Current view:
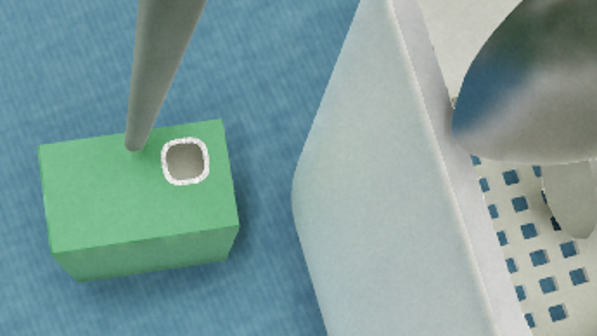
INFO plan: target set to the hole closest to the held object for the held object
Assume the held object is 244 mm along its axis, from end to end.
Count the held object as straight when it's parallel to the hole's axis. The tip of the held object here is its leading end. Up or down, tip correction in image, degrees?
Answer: Down 2.9°
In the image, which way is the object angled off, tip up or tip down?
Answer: Tip up
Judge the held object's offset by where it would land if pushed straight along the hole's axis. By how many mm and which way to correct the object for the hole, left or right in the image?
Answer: 8.3 mm right
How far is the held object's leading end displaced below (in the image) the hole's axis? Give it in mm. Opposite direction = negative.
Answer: -2.0
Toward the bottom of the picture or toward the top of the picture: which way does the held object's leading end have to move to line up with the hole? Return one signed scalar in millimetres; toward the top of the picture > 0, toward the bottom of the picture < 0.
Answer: -2.0
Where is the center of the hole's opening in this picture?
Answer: (185, 161)
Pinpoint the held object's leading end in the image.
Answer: (134, 142)
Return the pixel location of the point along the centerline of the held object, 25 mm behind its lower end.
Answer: (142, 113)
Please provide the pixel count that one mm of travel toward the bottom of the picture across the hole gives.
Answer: 5.9
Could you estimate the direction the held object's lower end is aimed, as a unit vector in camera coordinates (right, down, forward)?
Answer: [-0.10, 0.16, 0.98]
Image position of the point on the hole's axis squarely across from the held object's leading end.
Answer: (185, 155)
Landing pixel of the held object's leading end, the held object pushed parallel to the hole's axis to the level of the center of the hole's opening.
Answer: (135, 149)
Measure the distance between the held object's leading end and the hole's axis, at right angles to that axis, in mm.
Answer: 8.6
